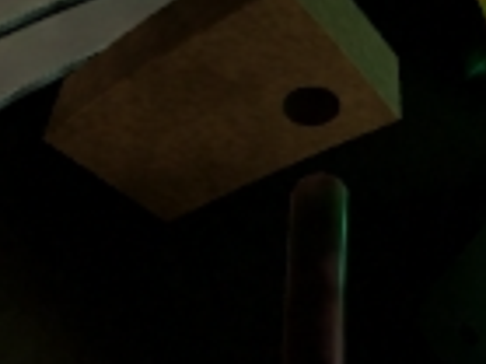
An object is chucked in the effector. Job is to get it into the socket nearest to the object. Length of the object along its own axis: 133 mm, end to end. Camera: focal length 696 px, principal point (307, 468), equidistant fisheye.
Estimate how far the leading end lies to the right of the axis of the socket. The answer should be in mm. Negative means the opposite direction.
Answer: +2.2
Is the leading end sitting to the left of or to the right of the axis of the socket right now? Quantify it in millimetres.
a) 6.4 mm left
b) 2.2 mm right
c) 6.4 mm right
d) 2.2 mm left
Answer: b
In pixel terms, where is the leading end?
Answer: (320, 184)
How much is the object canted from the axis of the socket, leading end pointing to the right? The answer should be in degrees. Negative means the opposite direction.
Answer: -0.5
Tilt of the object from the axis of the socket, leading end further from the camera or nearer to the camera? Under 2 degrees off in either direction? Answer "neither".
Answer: nearer
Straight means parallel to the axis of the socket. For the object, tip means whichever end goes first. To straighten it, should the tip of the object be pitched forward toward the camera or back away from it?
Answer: The tip should be pitched back away from the camera.
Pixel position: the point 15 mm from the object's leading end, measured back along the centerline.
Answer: (317, 266)
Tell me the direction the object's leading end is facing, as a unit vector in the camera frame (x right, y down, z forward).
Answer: [0.04, -0.98, 0.19]
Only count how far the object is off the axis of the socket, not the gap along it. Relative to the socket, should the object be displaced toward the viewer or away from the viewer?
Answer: Away from the viewer
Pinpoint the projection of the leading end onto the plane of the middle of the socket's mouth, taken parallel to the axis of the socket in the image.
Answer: (324, 94)
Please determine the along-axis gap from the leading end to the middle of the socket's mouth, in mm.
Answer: 22.0 mm
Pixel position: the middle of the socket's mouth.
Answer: (311, 106)
